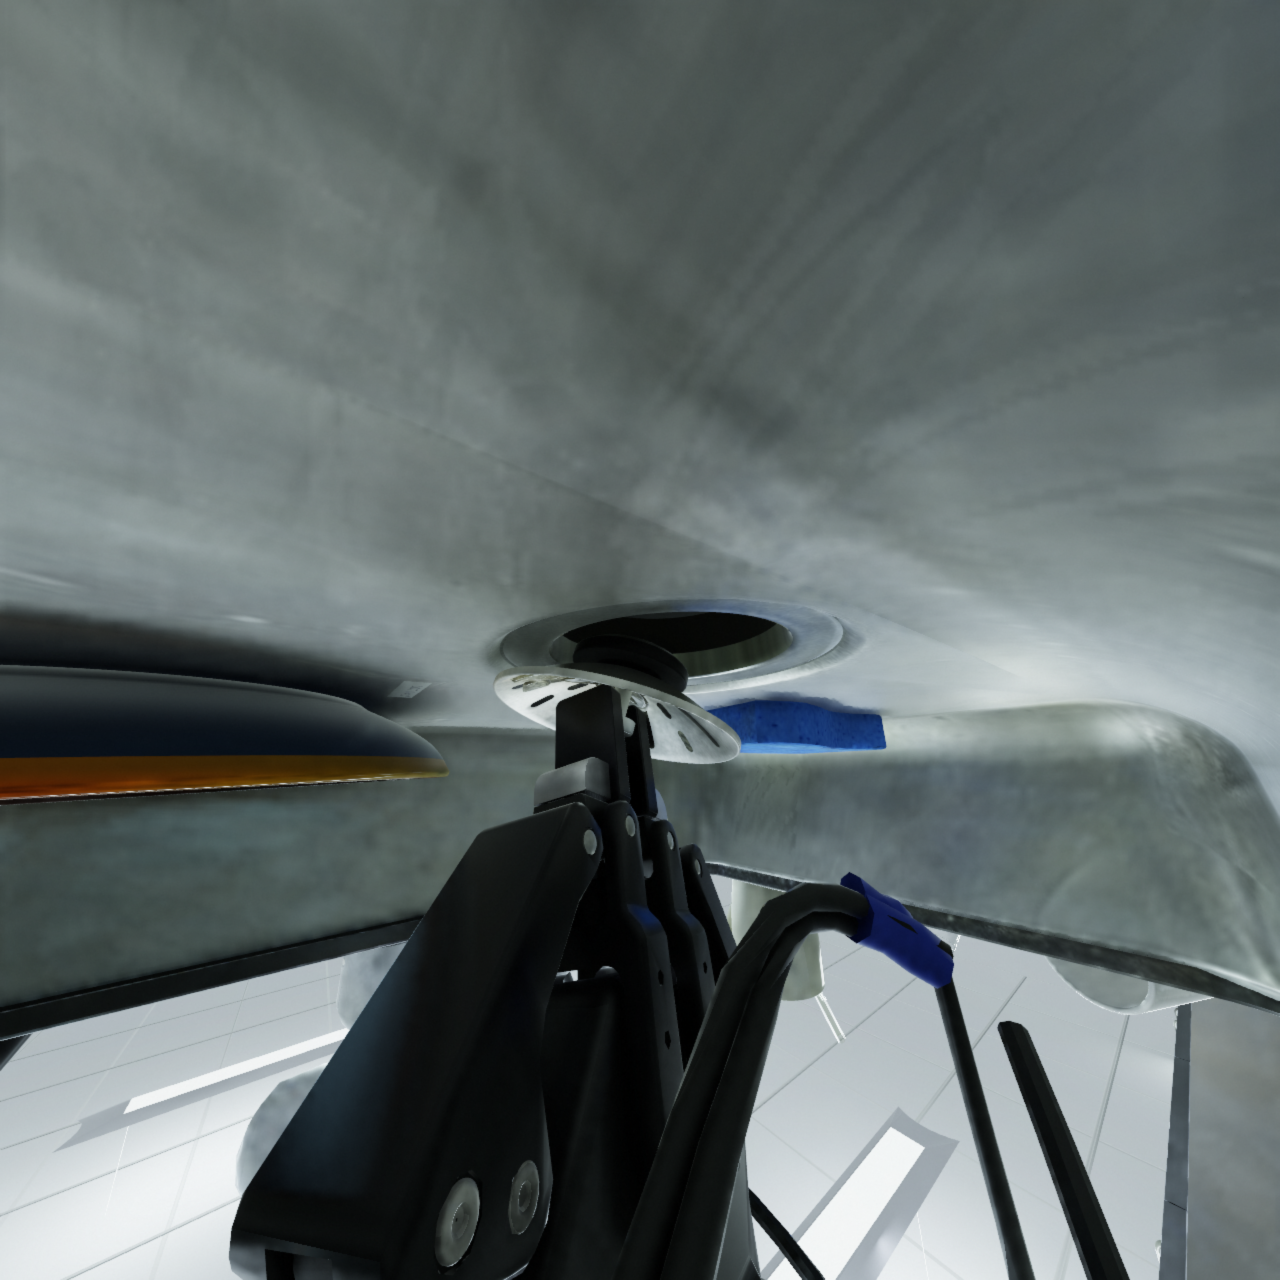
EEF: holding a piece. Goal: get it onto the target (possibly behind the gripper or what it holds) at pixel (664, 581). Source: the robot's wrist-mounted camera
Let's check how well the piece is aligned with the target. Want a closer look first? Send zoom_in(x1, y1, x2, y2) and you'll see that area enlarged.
zoom_in(400, 360, 910, 870)
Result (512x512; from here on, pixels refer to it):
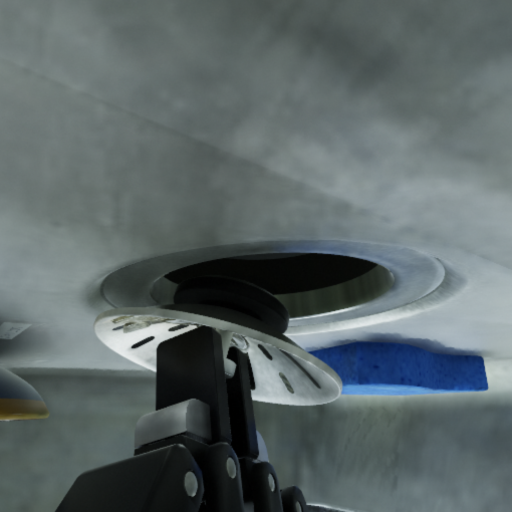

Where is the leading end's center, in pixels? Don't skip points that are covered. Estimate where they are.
[234, 298]

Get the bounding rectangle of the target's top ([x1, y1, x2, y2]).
[156, 159, 378, 259]

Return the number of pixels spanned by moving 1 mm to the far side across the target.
1.1

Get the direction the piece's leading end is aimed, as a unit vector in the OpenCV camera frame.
[0.24, -0.87, 0.43]

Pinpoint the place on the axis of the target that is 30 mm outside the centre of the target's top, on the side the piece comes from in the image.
[270, 296]

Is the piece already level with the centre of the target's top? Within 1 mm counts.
no

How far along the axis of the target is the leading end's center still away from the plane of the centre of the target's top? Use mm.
30.4 mm

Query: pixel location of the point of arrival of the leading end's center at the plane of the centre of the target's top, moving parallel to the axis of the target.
[232, 222]

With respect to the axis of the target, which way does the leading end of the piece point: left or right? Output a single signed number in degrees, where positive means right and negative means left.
15

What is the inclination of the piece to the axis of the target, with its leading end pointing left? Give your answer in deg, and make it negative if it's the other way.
-15

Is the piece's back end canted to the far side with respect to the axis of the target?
no

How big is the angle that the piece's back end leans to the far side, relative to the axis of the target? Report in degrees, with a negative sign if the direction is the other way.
-10
